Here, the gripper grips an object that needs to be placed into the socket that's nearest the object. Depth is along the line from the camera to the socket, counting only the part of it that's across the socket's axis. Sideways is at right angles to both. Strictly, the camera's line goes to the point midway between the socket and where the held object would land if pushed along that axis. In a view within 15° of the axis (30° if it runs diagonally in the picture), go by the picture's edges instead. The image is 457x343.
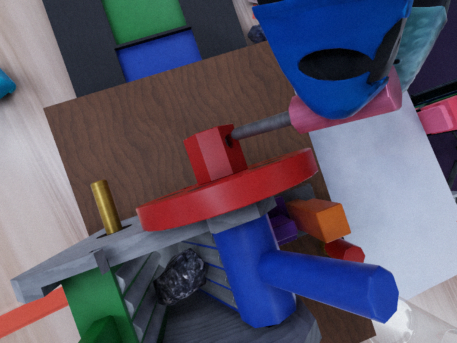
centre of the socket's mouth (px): [230, 141]
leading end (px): [233, 135]
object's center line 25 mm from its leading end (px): [285, 119]
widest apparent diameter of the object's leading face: 11 px
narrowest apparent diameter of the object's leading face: 8 px
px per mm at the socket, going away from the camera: 1.7
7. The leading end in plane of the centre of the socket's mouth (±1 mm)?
yes
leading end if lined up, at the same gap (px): [232, 140]
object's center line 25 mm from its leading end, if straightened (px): [282, 112]
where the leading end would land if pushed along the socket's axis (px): [232, 135]
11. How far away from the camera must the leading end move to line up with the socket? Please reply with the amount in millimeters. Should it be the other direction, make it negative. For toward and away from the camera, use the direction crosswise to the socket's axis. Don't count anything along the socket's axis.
-2
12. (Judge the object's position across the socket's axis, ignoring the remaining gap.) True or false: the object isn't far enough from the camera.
False
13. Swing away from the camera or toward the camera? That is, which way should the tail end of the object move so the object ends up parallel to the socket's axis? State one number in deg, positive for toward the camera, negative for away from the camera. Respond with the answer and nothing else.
0
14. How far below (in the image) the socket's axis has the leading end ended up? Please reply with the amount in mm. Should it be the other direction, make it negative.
-2
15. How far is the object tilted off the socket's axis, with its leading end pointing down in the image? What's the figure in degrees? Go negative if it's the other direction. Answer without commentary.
-6
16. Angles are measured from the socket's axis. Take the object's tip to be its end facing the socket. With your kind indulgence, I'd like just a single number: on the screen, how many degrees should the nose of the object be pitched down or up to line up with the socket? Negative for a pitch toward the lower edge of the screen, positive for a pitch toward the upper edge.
-6°
